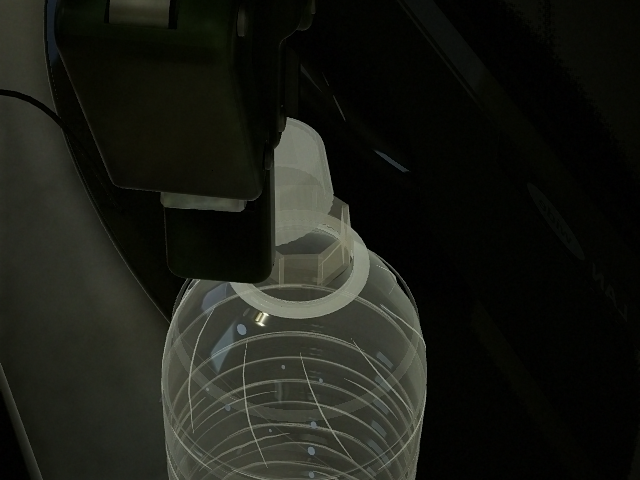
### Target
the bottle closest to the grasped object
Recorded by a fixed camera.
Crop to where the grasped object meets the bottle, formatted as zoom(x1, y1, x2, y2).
zoom(150, 80, 440, 370)
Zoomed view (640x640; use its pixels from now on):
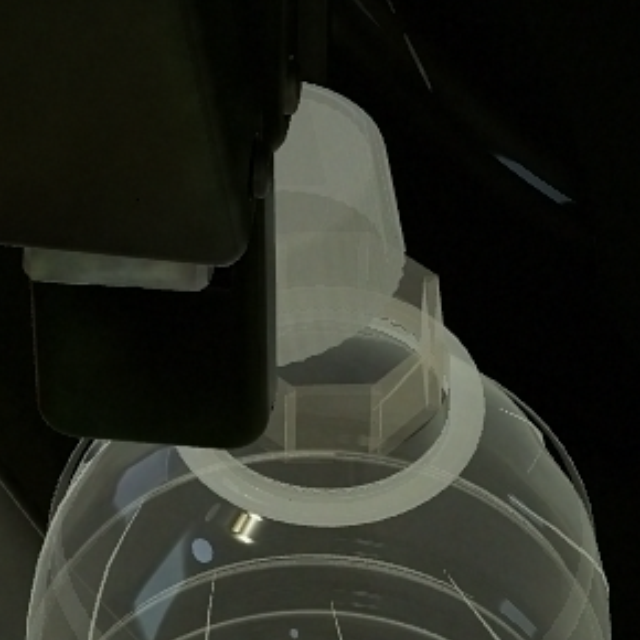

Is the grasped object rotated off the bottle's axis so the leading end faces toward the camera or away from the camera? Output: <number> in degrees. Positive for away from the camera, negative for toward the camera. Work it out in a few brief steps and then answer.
Leading end at (256, 273)
10 mm back along its center line: (240, 193)
If it were straight, that would be at (257, 199)
The difference has a component of 7.4 px away from the camera
At about 7.34 px/mm, that's 7.4 / 7.34 = 1.0 mm
Its rear end leans asin(1.0 / 10) = 6° that way, so its leading end points toward the camera
Final answer: -6

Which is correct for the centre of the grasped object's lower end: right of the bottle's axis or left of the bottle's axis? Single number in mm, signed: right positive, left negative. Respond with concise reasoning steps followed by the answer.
Leading end at (256, 273), bottle at (328, 311)
Gap along the axis ≈ 5.0 mm
Pushed straight on, it lands at (256, 309)
Its miss has a component of 72.1 px left
Scale that way ≈ 10.21 px/mm
Offset = 72.1 / 10.21 = 7.1 mm
Final answer: -7.1

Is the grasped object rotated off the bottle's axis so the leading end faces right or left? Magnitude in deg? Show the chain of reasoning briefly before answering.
Leading end at (256, 273)
10 mm back along its center line: (240, 193)
If it were straight, that would be at (257, 199)
The difference has a component of 16.8 px left
At about 10.53 px/mm, that's 16.8 / 10.53 = 1.6 mm
Its rear end leans asin(1.6 / 10) = 9° that way, so its leading end points right
Final answer: 9° right

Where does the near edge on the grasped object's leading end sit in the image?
(251, 372)

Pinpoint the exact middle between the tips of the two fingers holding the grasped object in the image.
(195, 312)

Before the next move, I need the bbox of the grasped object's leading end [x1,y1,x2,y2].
[108, 179, 405, 373]

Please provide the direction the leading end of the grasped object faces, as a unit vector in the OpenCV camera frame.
[0.13, 0.75, 0.65]
